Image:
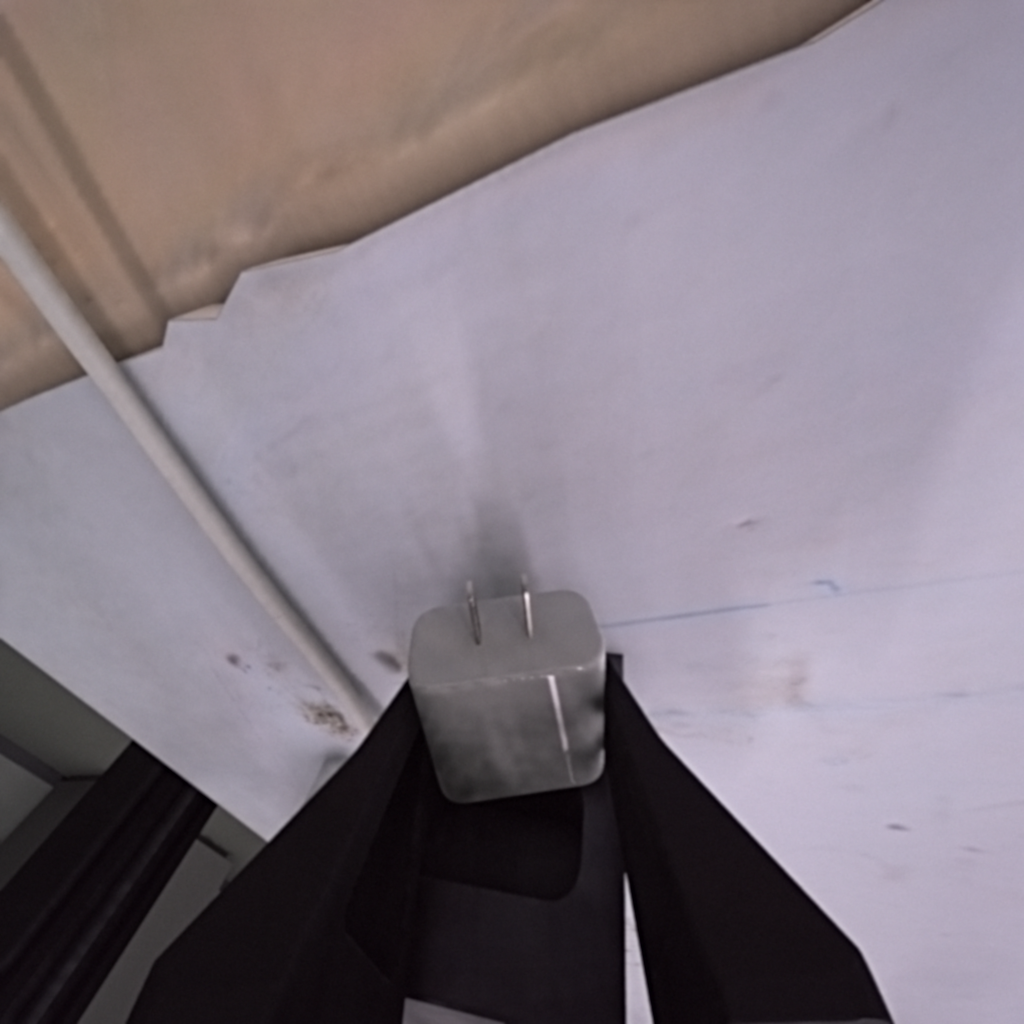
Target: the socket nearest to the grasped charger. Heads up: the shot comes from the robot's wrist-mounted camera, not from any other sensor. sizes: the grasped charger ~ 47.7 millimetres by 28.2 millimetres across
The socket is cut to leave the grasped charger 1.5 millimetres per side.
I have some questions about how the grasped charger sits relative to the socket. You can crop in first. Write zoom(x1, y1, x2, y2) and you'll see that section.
zoom(260, 460, 800, 1000)
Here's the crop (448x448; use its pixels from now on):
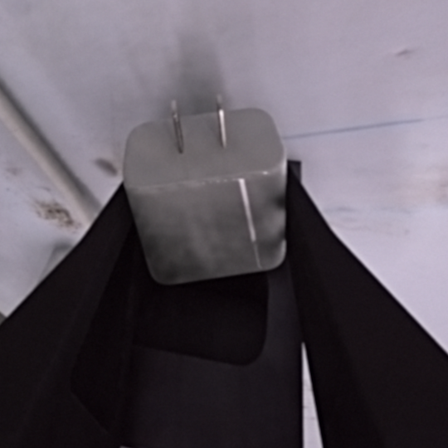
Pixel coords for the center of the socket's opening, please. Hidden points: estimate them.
[190, 297]
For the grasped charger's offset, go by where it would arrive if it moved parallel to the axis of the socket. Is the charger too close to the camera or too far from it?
Too far
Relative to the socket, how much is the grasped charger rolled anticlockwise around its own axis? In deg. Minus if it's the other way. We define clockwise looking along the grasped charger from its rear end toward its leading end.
16.6
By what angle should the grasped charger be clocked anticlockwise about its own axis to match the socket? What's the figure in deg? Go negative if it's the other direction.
-16.6
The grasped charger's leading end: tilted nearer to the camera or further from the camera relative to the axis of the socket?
nearer
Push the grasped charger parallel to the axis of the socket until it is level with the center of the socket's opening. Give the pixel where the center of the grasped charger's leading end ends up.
[216, 246]
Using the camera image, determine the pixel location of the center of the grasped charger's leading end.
[215, 241]
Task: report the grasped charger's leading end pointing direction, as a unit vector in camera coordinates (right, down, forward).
[0.09, 0.86, 0.50]
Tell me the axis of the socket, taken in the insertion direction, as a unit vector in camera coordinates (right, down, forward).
[0.08, 0.83, 0.56]
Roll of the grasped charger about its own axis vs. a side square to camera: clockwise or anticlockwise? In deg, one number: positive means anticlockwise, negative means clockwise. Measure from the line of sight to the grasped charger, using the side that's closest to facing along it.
-0.8
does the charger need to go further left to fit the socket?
yes
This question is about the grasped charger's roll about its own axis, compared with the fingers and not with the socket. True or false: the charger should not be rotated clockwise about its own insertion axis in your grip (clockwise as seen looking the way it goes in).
False
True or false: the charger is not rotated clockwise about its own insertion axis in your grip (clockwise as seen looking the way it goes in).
True
